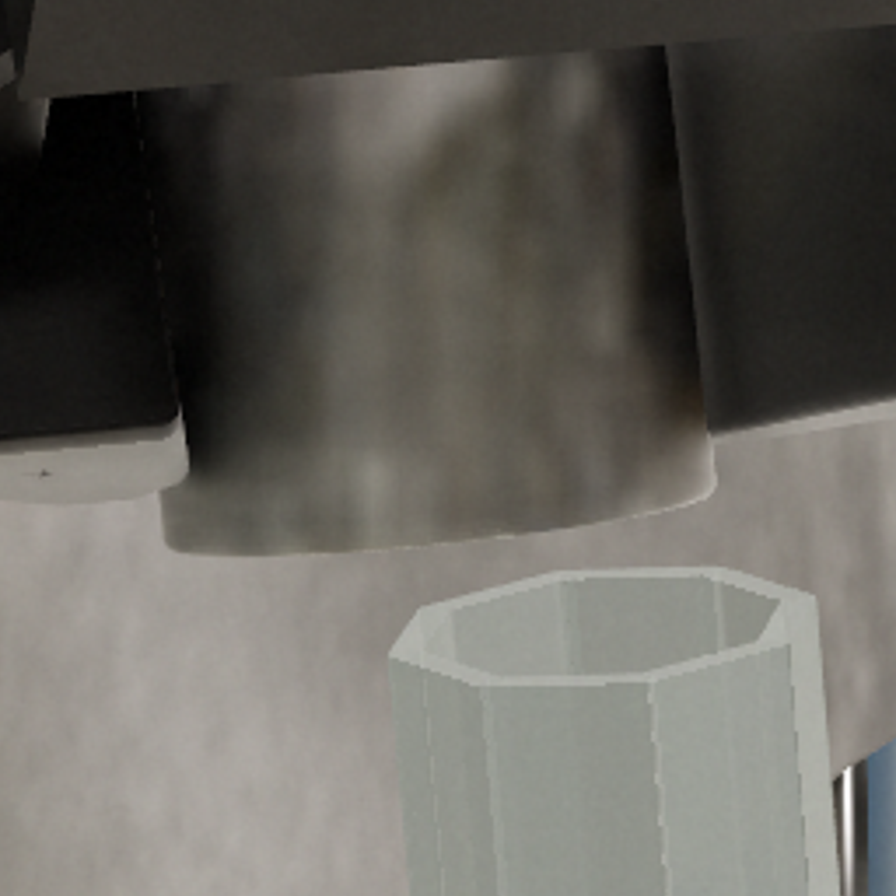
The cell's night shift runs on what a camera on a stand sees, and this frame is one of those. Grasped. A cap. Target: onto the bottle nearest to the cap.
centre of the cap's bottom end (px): (441, 521)
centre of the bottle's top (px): (603, 625)
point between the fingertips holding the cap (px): (351, 386)
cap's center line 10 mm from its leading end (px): (416, 281)
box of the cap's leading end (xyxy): [165, 484, 716, 559]
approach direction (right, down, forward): [0.07, 0.96, 0.28]
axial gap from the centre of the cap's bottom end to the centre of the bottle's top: 0.42 cm
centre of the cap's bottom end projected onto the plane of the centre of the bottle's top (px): (449, 617)
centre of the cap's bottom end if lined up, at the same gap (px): (595, 528)
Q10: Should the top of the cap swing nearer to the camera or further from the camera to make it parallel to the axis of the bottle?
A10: nearer
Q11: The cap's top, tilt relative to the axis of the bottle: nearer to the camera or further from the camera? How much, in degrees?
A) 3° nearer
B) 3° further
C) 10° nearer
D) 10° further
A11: D
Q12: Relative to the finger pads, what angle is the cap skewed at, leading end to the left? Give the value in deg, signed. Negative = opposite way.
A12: -1
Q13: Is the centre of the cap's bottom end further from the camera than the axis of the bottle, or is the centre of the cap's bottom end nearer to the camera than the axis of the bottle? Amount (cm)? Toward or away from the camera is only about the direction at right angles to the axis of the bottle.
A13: 0.32 cm further
